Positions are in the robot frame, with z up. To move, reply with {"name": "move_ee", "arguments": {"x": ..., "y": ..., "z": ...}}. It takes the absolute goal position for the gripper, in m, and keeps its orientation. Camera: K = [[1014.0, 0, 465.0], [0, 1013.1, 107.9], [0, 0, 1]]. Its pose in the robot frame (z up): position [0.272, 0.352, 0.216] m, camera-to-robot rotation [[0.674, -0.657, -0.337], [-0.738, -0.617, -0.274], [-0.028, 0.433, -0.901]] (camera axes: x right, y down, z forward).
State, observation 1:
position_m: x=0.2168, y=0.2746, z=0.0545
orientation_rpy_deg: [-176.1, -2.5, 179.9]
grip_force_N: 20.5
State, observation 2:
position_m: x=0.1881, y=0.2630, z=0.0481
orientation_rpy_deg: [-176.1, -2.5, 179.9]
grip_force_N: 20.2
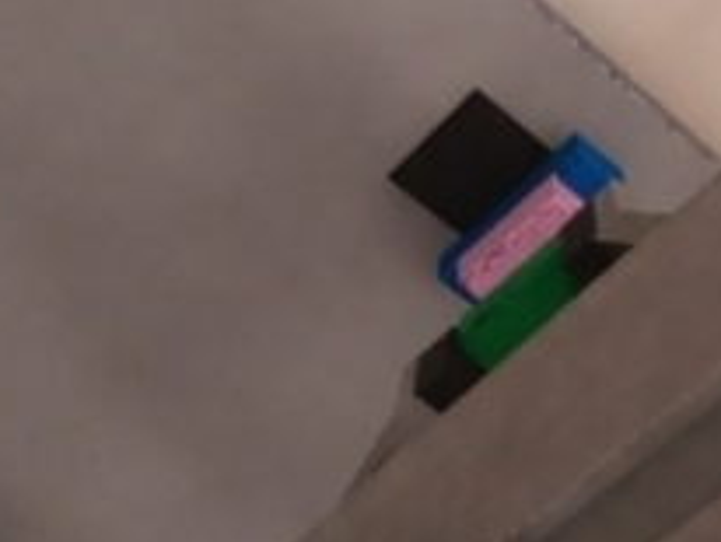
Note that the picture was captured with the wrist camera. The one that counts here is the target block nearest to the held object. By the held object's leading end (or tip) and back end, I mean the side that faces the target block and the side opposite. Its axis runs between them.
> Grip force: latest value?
20.2 N
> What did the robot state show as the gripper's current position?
x=0.1881, y=0.2630, z=0.0481
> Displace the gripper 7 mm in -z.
{"name": "move_ee", "arguments": {"x": 0.1881, "y": 0.2630, "z": 0.0411}}
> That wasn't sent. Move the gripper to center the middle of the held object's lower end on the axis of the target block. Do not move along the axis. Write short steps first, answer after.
Now at x=0.1881, y=0.2630, z=0.0481
Move by x=-0.0057, y=-0.0035, z=0.0000
x: 0.1881 - 0.0057 = 0.1824
y: 0.2630 - 0.0035 = 0.2595
z: 0.0481 + 0.0000 = 0.0481
=> {"name": "move_ee", "arguments": {"x": 0.1824, "y": 0.2595, "z": 0.0481}}
